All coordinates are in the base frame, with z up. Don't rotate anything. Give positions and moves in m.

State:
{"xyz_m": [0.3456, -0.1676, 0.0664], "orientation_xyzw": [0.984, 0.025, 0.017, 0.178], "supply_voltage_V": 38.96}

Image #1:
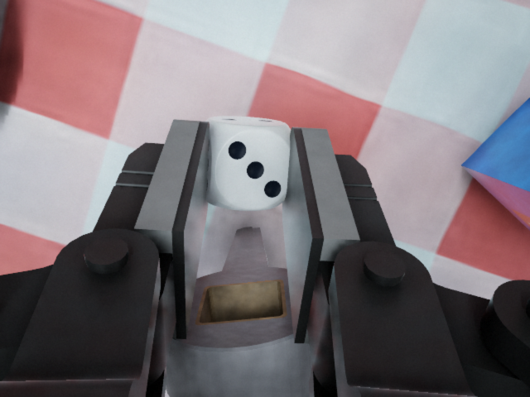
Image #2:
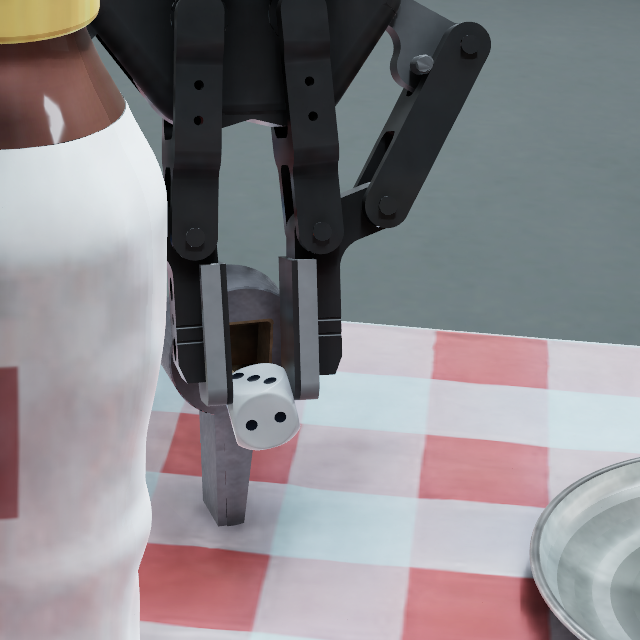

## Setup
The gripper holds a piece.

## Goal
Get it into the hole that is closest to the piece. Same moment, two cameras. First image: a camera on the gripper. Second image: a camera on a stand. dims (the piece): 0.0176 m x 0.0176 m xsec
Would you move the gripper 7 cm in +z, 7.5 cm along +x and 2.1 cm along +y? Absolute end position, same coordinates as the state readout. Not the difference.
[0.4206, -0.1466, 0.1364]
